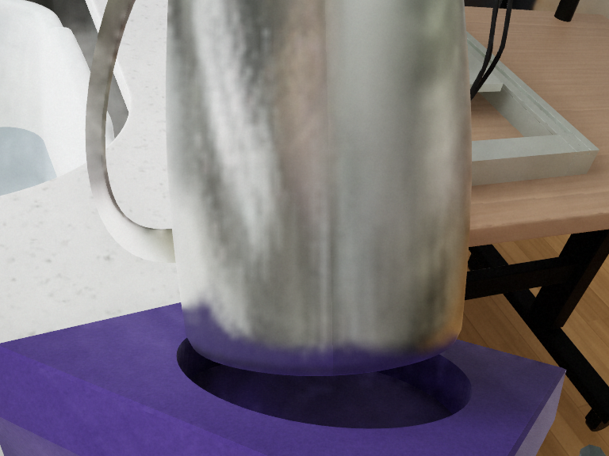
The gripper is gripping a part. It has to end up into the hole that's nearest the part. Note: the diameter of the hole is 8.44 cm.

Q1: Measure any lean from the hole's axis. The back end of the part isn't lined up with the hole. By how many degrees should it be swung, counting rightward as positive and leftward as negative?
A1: +9°
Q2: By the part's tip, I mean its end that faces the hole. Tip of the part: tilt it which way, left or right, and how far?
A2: 9° to the left
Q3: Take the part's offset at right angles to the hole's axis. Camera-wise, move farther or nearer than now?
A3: Nearer
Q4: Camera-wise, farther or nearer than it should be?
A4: Farther
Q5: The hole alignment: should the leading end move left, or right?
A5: Right
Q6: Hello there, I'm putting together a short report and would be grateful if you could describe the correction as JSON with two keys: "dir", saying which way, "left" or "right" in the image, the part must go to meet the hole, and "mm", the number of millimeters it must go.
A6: {"dir": "right", "mm": 1.6}
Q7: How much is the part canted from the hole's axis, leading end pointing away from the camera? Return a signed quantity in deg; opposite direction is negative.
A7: -1
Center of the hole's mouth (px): (326, 361)
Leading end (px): (324, 334)
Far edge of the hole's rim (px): (331, 321)
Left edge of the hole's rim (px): (181, 342)
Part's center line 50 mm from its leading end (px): (320, 162)
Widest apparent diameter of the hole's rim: 298 px
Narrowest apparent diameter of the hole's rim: 104 px
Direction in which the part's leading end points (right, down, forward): [0.01, 0.97, 0.22]
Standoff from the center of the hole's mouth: 0.0065 m
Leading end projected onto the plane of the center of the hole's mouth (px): (322, 354)
